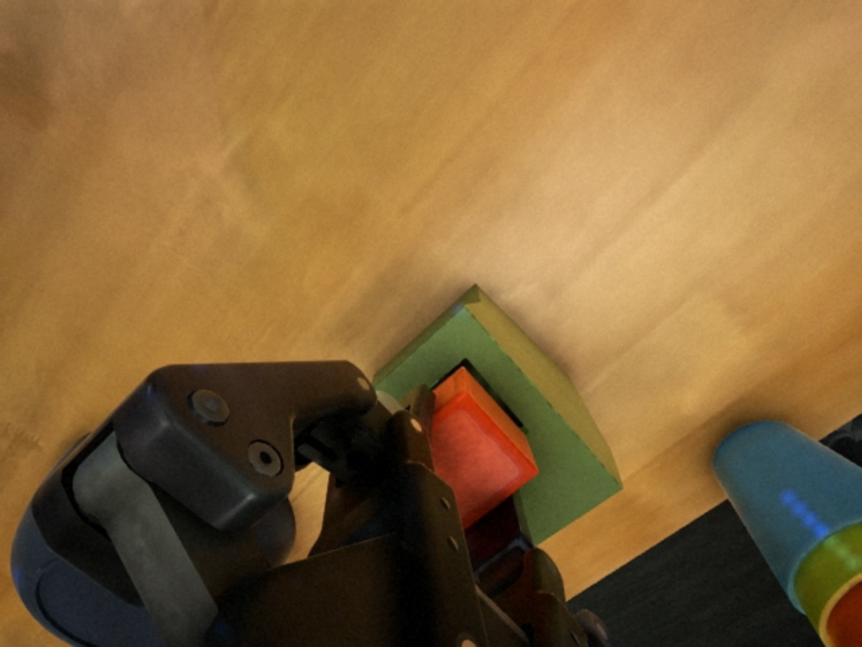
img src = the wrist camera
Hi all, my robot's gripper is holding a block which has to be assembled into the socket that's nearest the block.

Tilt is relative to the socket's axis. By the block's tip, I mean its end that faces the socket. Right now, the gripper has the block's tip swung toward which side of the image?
Left
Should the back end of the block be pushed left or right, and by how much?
Left, 14°
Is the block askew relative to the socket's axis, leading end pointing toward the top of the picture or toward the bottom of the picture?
Up
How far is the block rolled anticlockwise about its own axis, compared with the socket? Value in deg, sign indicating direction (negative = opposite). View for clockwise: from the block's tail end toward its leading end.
-1
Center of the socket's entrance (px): (461, 423)
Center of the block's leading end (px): (457, 430)
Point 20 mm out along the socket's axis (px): (449, 439)
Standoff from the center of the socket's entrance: 9.7 mm
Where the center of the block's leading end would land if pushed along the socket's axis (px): (462, 423)
